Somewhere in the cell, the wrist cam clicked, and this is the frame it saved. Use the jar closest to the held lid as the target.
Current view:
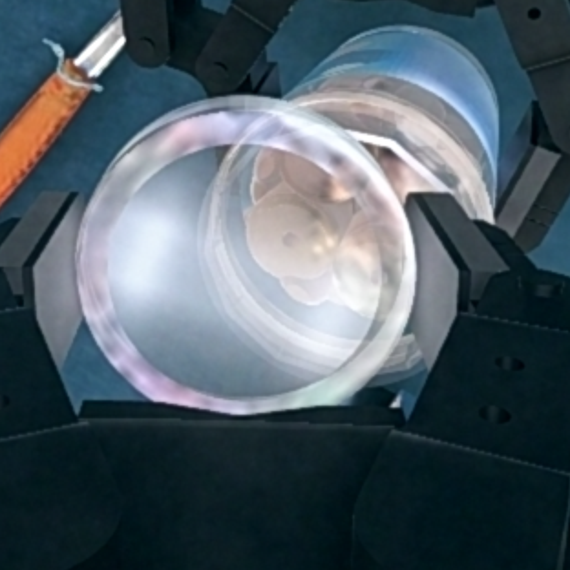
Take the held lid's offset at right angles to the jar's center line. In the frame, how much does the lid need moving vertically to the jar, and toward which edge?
3 mm, toward the bottom edge
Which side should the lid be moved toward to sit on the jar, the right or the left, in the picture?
right
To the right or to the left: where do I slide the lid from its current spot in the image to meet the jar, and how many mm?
To the right, 13 mm
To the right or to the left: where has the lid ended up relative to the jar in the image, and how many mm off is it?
To the left, 13 mm
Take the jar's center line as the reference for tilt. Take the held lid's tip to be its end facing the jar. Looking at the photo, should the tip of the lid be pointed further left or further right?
It should be pointed further right.
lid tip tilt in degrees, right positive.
-15
